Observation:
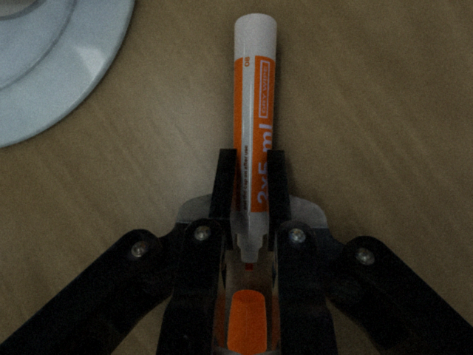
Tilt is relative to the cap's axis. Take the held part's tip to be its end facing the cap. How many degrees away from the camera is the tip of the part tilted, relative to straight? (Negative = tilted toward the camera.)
2.3°

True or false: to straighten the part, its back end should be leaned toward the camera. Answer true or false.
false

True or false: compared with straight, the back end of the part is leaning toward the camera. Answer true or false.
true

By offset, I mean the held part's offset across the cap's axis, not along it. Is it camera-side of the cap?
Yes.
